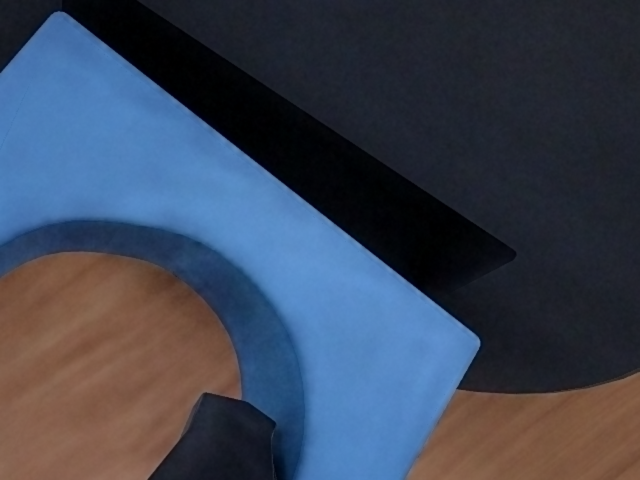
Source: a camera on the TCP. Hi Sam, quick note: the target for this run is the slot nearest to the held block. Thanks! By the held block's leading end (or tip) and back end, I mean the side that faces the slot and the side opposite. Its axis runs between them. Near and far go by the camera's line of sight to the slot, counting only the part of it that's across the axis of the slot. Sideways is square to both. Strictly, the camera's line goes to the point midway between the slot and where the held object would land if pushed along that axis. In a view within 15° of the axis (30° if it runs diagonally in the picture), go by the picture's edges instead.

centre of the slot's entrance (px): [263, 165]
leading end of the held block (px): [251, 205]
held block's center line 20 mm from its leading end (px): [160, 328]
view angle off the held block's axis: 72°
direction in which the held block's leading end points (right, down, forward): [0.54, -0.78, 0.32]
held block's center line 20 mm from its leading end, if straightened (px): [170, 328]
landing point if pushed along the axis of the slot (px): [273, 172]
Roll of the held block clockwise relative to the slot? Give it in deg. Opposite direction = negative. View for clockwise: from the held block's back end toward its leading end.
7
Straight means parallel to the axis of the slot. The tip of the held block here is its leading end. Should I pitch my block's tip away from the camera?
Yes.
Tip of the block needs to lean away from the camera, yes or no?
Yes
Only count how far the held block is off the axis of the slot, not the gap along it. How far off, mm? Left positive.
-1.7 mm
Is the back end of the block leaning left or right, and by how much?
Left, 3°
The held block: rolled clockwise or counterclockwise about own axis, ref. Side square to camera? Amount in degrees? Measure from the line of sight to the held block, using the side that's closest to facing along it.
4° clockwise
